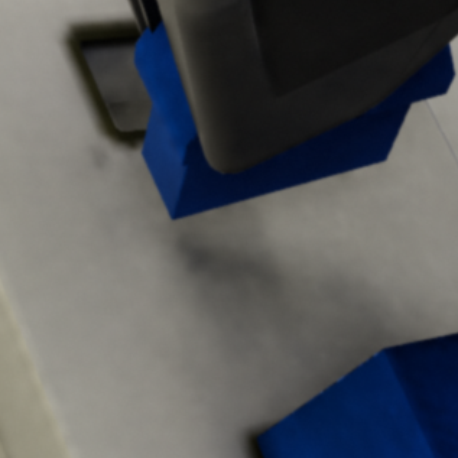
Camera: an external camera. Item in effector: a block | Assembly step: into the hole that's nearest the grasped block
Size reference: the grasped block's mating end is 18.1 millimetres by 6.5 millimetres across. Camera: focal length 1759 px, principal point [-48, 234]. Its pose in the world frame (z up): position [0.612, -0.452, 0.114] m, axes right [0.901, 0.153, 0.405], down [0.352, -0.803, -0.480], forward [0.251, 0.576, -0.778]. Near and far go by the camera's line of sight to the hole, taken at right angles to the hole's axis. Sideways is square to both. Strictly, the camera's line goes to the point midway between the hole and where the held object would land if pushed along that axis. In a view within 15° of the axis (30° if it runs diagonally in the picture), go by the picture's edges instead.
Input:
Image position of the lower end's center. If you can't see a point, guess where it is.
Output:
[264, 156]
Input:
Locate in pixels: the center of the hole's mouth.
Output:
[196, 75]
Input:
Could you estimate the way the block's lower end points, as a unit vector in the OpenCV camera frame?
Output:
[-0.04, 0.53, 0.85]
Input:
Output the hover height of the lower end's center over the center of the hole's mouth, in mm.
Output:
7.9
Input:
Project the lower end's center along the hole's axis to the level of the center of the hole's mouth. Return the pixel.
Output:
[210, 208]
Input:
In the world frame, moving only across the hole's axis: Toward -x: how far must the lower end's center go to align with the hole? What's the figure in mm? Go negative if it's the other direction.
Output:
2.3
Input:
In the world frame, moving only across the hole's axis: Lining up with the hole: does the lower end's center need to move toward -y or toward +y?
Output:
+y
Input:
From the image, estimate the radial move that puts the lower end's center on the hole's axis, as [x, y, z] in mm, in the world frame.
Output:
[-2.3, 12.7, 0.0]
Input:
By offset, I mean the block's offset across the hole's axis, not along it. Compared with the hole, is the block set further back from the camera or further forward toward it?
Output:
Further forward
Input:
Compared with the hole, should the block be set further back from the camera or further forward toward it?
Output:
Further back
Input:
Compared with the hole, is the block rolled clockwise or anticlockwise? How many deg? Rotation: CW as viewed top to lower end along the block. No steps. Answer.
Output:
3° clockwise
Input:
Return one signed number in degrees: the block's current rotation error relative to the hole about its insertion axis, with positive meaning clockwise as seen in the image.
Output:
3
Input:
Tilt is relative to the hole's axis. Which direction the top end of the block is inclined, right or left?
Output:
It is inclined to the left.
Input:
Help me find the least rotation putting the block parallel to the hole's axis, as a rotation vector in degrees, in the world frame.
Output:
[-3, 22, 0]
